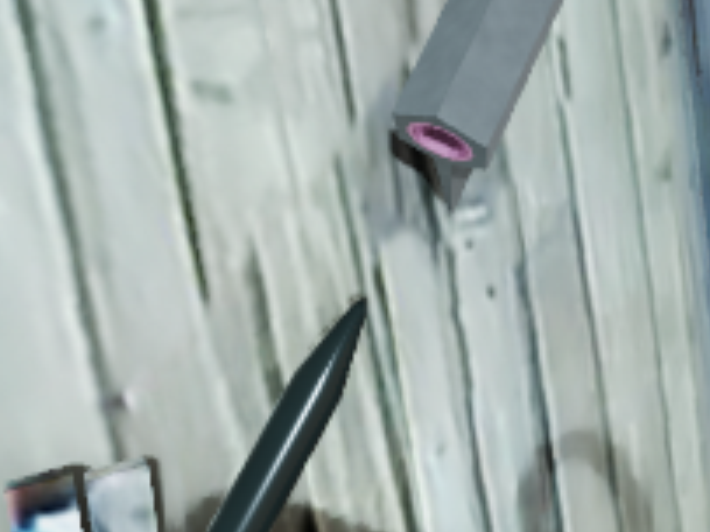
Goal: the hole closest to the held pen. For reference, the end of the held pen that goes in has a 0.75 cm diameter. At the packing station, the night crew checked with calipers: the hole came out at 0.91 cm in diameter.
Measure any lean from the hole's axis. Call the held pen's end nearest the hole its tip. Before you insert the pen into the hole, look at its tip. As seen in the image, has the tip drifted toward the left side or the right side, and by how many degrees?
The right side, 3 degrees
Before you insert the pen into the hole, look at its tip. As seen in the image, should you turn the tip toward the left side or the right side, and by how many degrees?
The left side, 3 degrees
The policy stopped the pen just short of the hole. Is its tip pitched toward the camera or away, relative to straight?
Its tip is pitched toward the camera.
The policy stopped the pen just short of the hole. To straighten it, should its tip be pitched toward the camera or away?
Its tip should be pitched away from the camera.
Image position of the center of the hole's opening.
(439, 142)
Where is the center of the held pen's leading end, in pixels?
(366, 295)
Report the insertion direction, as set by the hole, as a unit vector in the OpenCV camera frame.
[0.43, -0.89, 0.19]
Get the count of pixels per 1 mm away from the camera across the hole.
2.4
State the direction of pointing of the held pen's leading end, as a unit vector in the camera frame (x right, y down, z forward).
[0.48, -0.87, 0.11]
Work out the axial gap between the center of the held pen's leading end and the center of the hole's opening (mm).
26.2 mm
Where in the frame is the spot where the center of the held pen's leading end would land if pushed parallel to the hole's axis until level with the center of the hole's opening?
(442, 135)
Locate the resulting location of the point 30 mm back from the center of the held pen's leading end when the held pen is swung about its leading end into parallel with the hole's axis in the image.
(268, 501)
